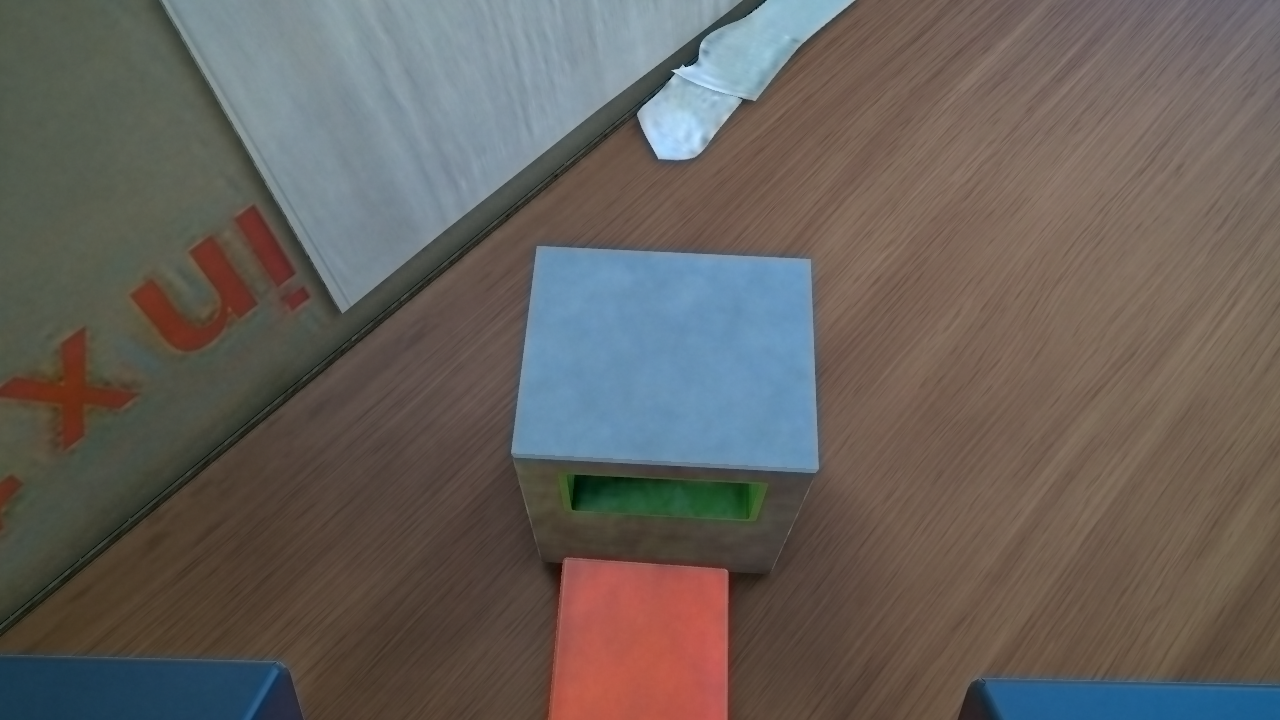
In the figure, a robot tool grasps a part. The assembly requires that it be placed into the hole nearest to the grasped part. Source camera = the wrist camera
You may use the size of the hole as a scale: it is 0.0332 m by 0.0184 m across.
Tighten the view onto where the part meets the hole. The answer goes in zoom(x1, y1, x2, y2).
zoom(460, 360, 820, 720)
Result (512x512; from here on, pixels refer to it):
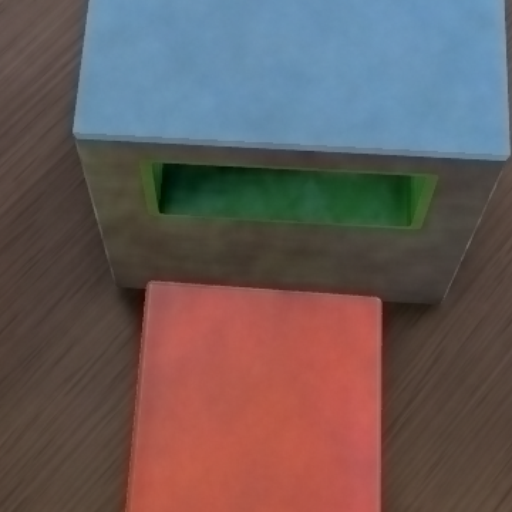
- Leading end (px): [260, 304]
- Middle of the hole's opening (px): [286, 196]
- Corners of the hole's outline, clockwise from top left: [150, 162], [427, 176], [410, 227], [158, 213]
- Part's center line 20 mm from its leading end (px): [252, 472]
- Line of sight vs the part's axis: 73°
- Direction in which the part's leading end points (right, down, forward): [0.05, -0.87, 0.49]
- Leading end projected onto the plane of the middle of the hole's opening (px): [265, 203]
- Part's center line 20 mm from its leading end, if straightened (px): [252, 473]
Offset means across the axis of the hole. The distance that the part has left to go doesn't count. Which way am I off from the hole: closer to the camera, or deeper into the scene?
Deeper into the scene.
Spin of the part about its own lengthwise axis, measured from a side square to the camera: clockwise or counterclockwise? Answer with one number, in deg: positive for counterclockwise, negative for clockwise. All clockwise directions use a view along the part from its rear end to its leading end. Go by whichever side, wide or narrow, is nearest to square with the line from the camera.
-4
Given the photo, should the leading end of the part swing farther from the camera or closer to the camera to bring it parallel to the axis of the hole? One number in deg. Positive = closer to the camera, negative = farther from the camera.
1
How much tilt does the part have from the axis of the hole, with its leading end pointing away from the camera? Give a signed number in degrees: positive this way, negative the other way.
1
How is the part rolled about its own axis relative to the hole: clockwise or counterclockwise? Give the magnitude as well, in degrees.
Clockwise, 4°
